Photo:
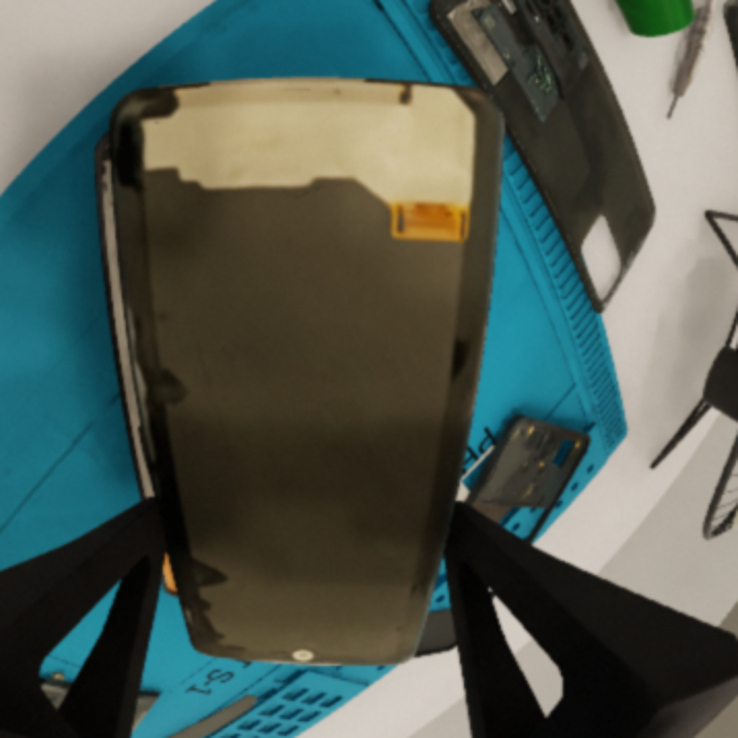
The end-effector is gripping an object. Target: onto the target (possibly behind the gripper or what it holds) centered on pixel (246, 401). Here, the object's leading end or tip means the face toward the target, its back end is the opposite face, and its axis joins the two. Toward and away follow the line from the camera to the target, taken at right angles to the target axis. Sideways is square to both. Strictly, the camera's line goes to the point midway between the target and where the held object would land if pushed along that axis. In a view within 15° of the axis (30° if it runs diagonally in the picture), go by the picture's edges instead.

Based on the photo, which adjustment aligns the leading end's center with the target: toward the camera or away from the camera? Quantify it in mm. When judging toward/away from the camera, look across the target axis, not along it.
away, 3.8 mm

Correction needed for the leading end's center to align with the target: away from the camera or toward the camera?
away

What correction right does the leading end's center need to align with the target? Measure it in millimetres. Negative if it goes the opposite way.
-2.4

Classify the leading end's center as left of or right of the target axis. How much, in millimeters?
right, 2.4 mm

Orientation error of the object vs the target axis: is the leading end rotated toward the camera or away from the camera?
away

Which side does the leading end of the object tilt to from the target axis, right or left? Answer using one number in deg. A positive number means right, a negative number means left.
22

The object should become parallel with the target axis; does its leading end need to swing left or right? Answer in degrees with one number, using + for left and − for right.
22

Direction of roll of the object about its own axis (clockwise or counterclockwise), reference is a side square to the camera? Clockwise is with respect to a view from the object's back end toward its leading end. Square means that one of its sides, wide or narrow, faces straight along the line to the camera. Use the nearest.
counterclockwise

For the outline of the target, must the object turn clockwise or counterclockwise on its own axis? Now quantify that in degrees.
clockwise, 1°
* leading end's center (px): (304, 474)
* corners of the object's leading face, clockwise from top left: (107, 96), (507, 93), (413, 661), (197, 652)
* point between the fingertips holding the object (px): (305, 522)
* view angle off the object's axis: 37°
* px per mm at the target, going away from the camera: 2.9
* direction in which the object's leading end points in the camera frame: [0.06, -0.41, 0.91]
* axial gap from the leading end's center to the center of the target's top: 44.0 mm
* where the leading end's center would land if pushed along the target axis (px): (247, 387)
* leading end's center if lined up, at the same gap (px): (301, 490)
